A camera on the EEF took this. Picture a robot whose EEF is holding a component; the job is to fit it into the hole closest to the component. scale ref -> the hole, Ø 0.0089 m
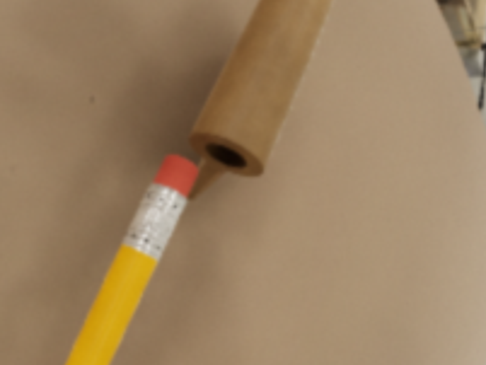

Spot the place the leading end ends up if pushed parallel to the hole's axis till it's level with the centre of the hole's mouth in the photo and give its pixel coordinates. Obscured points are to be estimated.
(196, 134)
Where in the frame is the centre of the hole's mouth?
(225, 156)
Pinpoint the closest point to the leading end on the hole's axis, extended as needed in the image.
(212, 183)
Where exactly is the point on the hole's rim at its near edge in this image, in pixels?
(230, 148)
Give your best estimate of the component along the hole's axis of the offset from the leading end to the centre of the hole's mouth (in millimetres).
6.3 mm
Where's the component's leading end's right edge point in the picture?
(199, 170)
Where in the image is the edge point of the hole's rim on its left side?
(204, 146)
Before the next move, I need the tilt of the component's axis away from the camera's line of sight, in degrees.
71.2°
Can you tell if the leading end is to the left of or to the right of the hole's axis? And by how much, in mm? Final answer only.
Left, 6.7 mm
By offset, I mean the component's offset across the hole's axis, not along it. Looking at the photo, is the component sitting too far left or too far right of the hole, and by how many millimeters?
Too far left, 6.7 mm
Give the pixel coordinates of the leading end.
(182, 162)
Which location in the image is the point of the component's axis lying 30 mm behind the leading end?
(111, 313)
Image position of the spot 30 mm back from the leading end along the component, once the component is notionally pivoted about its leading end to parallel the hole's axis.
(110, 313)
